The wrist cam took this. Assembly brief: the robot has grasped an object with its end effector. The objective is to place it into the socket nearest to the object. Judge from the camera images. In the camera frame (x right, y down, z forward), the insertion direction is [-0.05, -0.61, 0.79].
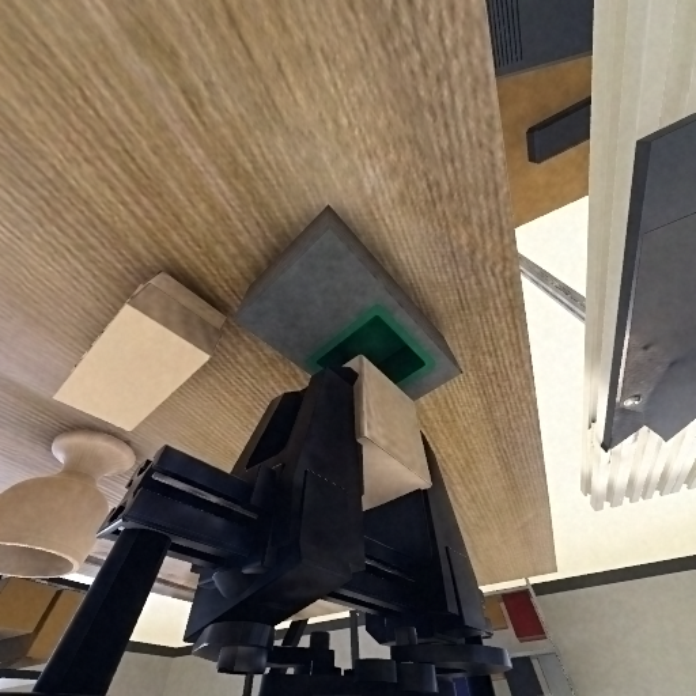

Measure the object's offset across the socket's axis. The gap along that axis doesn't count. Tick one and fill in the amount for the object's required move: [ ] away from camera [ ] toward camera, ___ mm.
Toward camera, 2.7 mm
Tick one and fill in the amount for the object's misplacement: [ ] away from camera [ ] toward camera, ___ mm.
Away from camera, 2.7 mm
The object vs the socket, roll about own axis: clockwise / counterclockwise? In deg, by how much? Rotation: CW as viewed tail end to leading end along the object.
0°
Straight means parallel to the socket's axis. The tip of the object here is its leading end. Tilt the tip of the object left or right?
Left
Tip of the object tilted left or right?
Right
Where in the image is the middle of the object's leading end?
[356, 398]
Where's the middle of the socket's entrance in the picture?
[371, 363]
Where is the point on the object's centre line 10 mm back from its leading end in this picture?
[356, 421]
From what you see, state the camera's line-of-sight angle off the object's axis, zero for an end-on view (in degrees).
48
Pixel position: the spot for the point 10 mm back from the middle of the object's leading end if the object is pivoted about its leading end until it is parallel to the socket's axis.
[358, 421]
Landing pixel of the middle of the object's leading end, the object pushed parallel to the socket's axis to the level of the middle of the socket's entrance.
[353, 370]
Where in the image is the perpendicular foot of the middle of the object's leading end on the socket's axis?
[376, 390]
